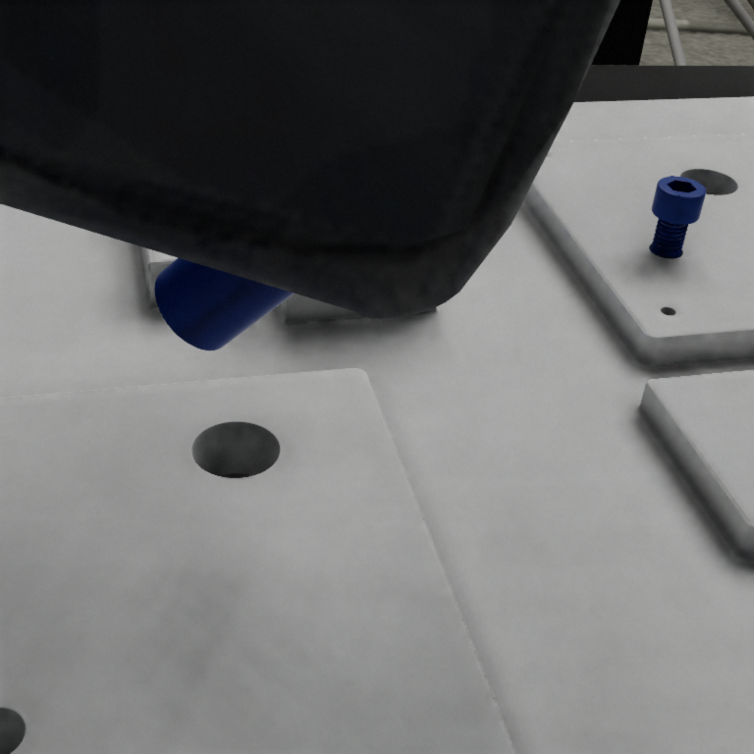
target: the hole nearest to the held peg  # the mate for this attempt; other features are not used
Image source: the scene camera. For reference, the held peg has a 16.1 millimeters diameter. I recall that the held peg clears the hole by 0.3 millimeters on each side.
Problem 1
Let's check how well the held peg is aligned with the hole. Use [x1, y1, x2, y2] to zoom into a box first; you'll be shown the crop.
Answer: [10, 190, 430, 610]
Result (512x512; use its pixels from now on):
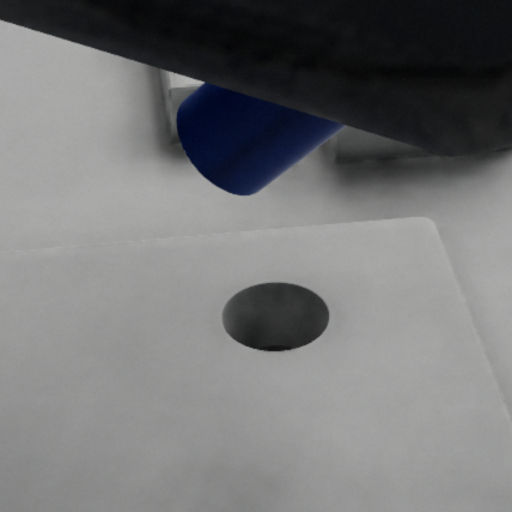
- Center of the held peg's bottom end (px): (221, 146)
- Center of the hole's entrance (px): (275, 315)
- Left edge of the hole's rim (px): (221, 316)
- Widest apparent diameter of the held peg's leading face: 118 px
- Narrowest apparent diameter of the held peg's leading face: 70 px
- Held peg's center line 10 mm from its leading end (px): (268, 109)
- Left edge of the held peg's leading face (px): (174, 121)
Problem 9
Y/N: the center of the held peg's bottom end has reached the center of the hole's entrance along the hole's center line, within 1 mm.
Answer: No
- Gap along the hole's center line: 3.7 cm
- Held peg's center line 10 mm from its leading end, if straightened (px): (219, 83)
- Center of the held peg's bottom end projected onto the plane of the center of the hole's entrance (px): (227, 348)
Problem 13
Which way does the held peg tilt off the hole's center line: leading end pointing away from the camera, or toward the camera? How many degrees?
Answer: Away, 17.2°
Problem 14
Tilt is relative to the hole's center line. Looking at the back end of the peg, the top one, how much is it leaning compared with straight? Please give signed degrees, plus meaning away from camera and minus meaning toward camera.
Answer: -17.2°
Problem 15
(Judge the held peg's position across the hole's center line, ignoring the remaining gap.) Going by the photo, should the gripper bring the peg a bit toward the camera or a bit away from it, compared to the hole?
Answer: A bit away from the camera, 8 mm.
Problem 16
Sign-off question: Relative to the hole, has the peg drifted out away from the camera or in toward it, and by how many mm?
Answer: In toward the camera, 8 mm
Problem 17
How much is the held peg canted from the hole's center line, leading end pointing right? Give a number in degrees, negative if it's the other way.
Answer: -40.2
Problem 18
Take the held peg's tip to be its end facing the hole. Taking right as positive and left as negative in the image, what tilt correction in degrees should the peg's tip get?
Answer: 40.2°
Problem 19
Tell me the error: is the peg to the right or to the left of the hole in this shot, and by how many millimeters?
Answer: To the left, 7 millimeters
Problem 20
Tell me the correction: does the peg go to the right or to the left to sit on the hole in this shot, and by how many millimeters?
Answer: To the right, 7 millimeters
